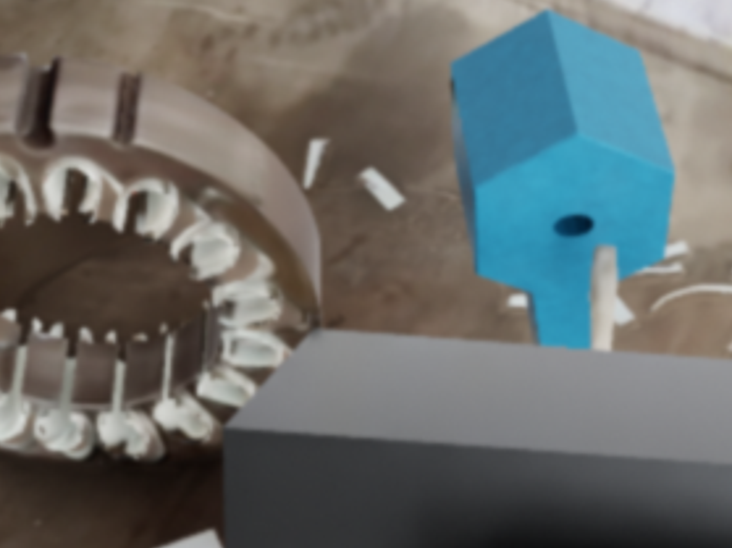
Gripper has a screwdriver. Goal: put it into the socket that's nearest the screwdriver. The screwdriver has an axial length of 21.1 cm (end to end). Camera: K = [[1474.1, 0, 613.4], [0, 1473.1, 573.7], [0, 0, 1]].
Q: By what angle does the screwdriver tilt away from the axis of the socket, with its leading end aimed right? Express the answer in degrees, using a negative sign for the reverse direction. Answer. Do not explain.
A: 12
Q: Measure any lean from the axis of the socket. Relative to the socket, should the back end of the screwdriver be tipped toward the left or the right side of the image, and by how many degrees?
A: Toward the right side, 12 degrees
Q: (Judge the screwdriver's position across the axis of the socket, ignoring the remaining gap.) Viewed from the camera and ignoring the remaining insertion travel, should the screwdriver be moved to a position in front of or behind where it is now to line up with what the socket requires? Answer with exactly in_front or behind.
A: behind
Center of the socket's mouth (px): (573, 225)
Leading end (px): (605, 245)
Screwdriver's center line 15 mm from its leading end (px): (602, 309)
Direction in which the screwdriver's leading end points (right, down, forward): [0.03, -0.85, 0.52]
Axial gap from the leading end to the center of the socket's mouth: 9.6 mm
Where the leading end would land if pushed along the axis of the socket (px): (595, 208)
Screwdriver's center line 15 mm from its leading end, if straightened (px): (620, 307)
